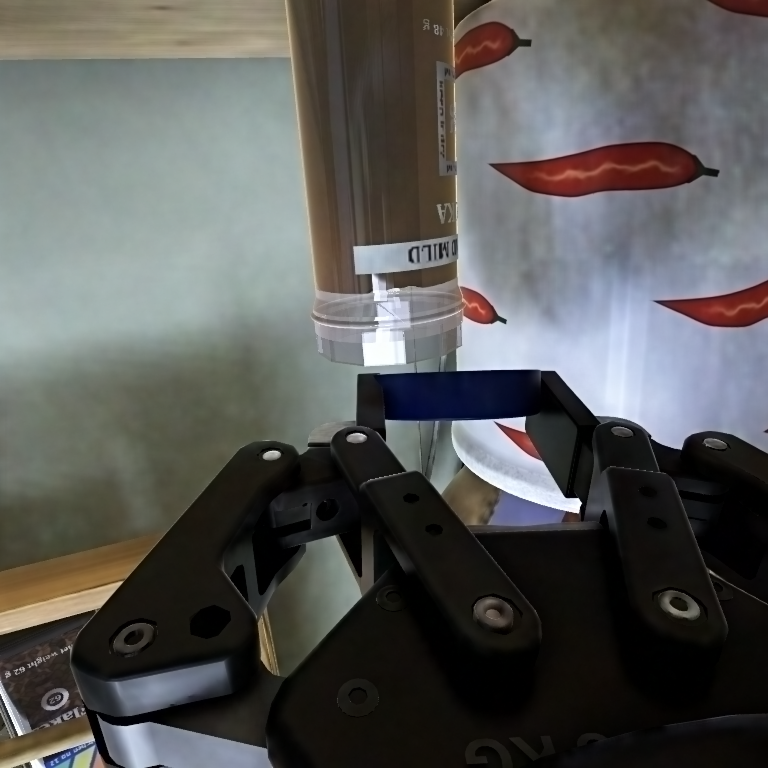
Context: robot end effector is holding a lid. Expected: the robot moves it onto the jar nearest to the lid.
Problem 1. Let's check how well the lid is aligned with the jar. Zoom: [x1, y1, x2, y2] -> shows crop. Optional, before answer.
[260, 170, 680, 590]
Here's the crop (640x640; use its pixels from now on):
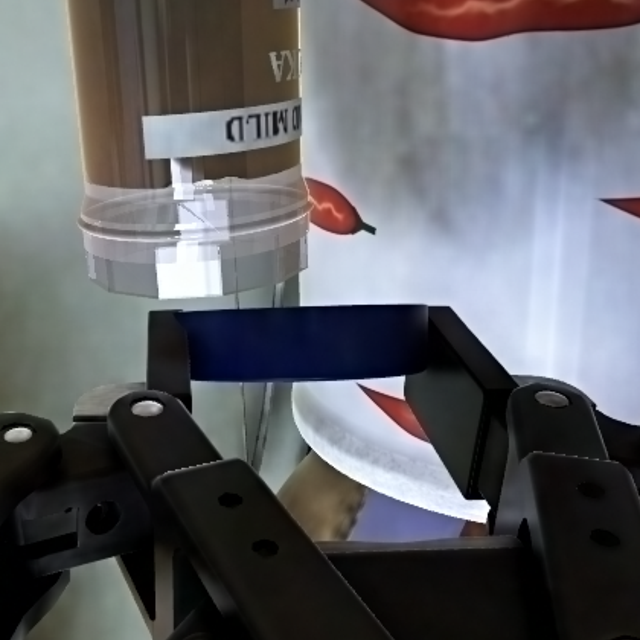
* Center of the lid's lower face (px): [296, 308]
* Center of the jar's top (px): [198, 265]
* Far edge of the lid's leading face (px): [289, 310]
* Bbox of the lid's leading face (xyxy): [170, 303, 427, 312]
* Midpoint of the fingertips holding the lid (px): [293, 346]
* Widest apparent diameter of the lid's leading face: 257 px
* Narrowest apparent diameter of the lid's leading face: 5 px
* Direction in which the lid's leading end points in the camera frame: [-0.03, -1.00, 0.00]
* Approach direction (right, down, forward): [-0.08, -0.94, -0.33]
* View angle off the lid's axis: 89.1°
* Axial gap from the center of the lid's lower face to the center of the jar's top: 8.7 mm
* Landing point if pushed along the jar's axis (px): [295, 266]
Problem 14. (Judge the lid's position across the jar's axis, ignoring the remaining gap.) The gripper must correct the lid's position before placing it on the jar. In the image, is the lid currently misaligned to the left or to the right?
To the right
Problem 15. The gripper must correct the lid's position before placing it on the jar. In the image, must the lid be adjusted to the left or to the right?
To the left
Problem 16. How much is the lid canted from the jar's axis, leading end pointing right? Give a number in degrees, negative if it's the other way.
1.6
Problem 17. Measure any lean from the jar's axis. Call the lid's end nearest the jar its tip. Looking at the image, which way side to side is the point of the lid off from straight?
Right
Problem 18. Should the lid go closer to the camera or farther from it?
Farther
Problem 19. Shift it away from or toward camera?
Away
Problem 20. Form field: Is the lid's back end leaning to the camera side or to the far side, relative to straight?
The back end leans 19.1° to the camera side.
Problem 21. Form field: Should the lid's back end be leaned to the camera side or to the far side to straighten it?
The back end should be leaned 19.1° to the far side.
